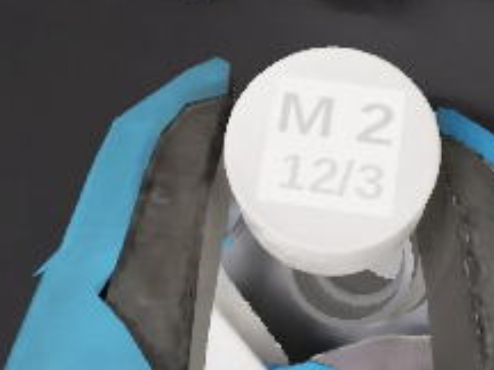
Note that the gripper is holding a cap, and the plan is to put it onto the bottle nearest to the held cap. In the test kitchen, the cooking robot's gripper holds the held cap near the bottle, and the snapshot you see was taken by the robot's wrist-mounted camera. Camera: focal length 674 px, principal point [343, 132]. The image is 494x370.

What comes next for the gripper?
Swing the cap's tail end 10° left and 13° toward the bottom of the picture, pivoting on its leading end. Shift the cap 2 mm left and 21 mm toward the bottom of the picture. Then push it straight on.

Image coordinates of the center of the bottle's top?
[347, 260]

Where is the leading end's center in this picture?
[332, 179]

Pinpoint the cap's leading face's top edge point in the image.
[332, 92]

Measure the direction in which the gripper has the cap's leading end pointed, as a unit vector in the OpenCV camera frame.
[-0.02, 0.31, 0.95]

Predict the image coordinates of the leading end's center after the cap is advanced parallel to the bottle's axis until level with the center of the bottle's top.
[354, 182]

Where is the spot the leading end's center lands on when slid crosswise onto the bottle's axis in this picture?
[323, 275]
